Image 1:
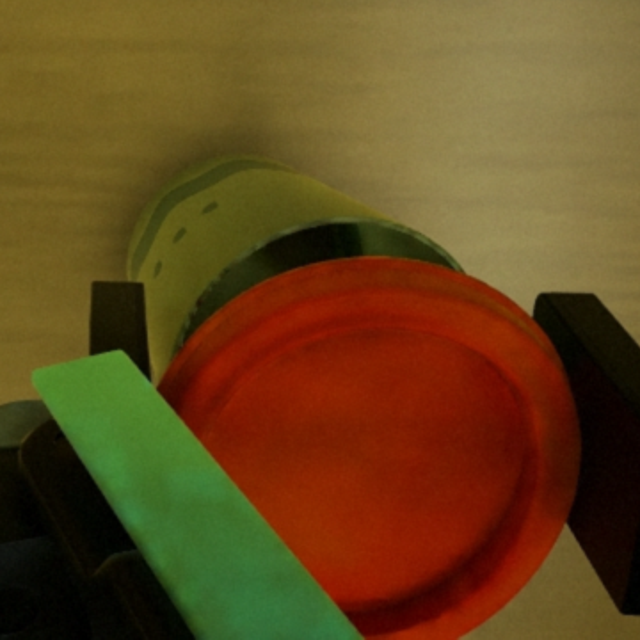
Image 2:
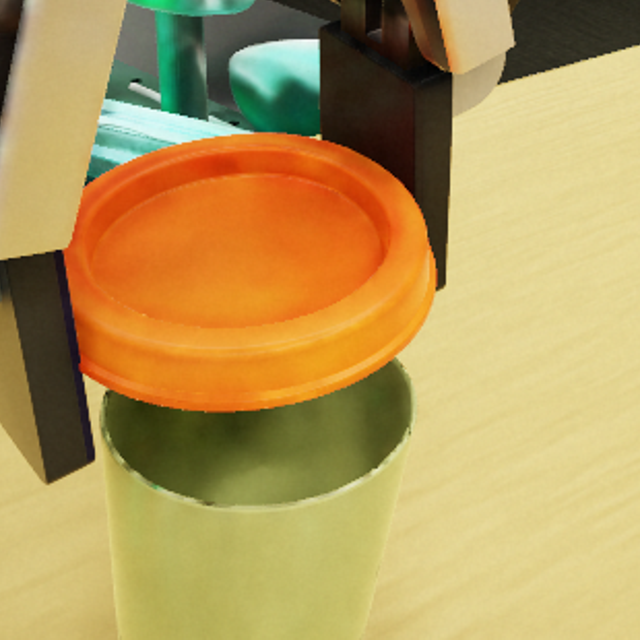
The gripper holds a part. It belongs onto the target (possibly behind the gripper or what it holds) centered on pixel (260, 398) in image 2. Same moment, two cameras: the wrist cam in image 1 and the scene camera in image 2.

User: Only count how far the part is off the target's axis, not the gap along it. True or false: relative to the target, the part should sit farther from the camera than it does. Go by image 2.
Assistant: True
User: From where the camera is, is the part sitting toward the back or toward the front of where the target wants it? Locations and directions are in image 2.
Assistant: front
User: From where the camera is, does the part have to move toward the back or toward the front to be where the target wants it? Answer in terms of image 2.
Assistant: back
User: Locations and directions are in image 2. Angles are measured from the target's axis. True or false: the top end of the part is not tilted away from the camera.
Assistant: True
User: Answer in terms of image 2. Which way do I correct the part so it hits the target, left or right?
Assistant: right
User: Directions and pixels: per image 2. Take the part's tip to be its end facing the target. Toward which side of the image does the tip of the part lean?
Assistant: Right
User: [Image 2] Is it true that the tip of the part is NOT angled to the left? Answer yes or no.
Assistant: yes
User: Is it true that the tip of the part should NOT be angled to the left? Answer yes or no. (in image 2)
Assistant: no
